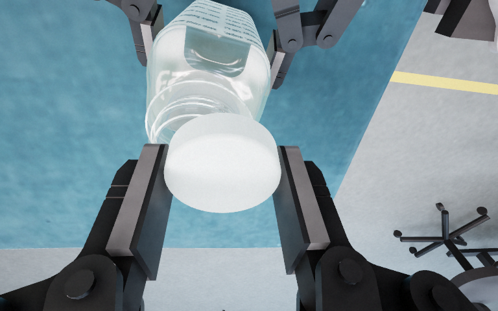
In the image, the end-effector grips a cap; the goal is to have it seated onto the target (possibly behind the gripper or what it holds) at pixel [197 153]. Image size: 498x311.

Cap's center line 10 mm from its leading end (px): (223, 178)
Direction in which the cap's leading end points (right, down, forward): [-0.07, -0.69, 0.72]
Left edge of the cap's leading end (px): (168, 152)
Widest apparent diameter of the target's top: 90 px
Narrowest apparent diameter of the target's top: 69 px
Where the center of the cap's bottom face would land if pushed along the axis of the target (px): (224, 154)
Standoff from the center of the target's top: 2 mm
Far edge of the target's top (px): (195, 184)
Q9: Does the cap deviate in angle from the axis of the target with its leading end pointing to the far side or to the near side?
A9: Near side
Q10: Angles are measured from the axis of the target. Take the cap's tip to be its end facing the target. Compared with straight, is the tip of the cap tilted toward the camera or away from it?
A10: The tip is tilted 4.8° toward the camera.
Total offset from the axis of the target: 10 mm
